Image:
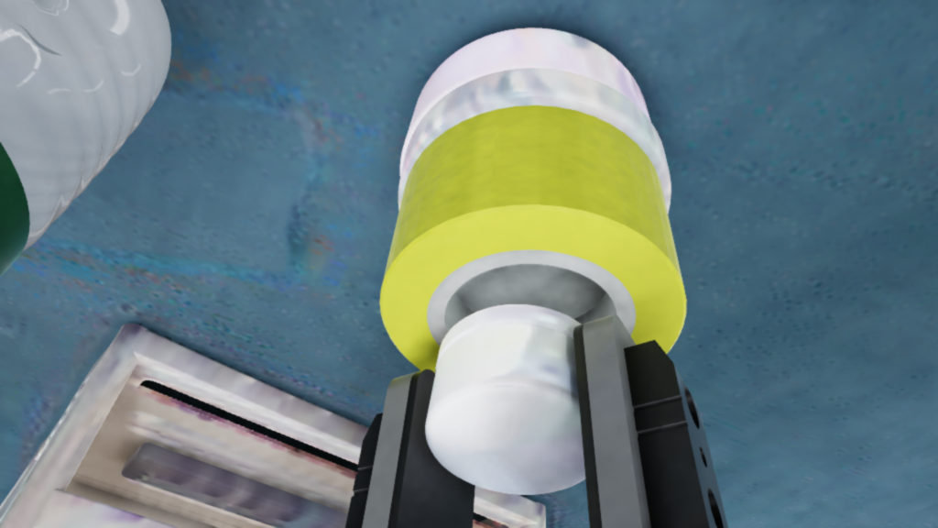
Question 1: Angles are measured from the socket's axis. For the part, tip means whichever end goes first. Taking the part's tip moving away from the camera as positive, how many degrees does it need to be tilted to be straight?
-6°
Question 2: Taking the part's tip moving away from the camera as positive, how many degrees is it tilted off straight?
6°
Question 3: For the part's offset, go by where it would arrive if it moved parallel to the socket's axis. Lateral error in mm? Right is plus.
-1.6 mm
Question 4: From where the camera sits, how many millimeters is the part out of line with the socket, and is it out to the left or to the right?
1.6 mm, to the left
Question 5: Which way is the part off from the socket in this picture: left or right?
left
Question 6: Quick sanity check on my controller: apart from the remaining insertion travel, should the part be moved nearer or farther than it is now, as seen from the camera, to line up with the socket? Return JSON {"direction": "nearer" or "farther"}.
{"direction": "nearer"}
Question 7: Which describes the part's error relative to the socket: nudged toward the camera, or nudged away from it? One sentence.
It's nudged away from the camera.
